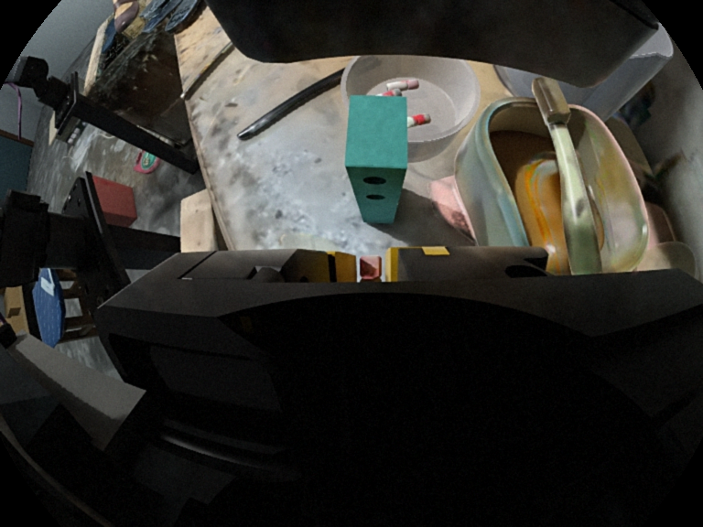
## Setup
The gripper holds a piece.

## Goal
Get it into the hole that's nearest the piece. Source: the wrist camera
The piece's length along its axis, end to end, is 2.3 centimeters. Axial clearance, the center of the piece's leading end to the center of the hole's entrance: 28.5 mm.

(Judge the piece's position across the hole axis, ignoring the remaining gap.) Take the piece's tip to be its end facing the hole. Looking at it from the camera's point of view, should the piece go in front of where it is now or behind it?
front
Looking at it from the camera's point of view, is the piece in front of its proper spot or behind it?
behind
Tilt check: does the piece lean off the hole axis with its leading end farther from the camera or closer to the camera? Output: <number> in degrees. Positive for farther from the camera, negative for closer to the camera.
-6
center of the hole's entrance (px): (374,180)
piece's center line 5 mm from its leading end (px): (370,269)
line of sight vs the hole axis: 71°
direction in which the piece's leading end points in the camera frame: [-0.02, -1.00, -0.08]
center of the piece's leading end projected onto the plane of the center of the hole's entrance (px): (374,182)
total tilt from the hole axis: 7°
